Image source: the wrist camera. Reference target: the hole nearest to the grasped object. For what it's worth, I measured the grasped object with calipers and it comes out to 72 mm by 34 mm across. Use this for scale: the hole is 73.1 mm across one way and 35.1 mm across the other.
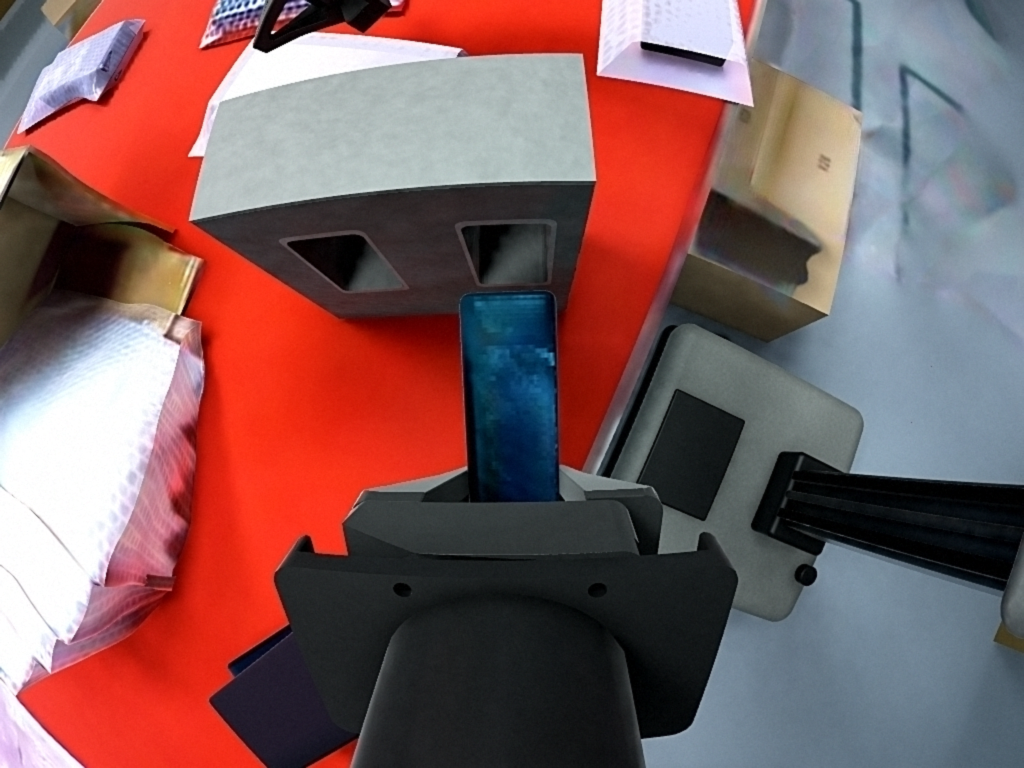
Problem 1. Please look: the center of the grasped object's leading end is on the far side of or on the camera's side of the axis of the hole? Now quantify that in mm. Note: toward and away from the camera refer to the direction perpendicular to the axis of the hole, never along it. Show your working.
Leading end at [510, 293], hole at [510, 258]
Gap along the axis ≈ 20.6 mm
Pushed straight in, it lands at [510, 247]
Its miss has a component of 10.6 px towards the camera
Scale that way ≈ 0.84 px/mm
Offset = 10.6 / 0.84 = 12.6 mm
=> camera's side, 12.6 mm

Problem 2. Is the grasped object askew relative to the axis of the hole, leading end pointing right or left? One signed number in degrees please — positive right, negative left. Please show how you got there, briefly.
Leading end at [510, 293]
50 mm back along its center line: [514, 412]
If it were straight, that would be at [512, 415]
The difference has a component of 2.6 px right
At about 2.43 px/mm, that's 2.6 / 2.43 = 1.1 mm
Its tail end leans asin(1.1 / 50) = 1° that way, so its leading end points left
=> -1

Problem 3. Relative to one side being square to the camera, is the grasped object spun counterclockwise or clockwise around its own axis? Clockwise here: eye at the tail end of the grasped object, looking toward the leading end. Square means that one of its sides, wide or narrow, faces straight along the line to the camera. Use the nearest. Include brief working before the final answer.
Across its leading end, its midline runs from [472, 295] to [549, 292]
Square to the camera, that would run from [471, 295] to [549, 292]
So it's rolled about 2° counterclockwise
=> counterclockwise

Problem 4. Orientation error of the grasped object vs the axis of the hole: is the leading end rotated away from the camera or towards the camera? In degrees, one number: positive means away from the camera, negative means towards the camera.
-15

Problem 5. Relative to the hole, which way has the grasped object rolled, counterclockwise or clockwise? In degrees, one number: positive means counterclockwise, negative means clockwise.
0
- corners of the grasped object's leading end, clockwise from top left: [460, 292], [553, 289], [546, 294], [480, 296]
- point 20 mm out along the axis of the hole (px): [510, 300]
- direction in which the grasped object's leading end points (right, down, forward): [-0.03, -0.99, -0.15]
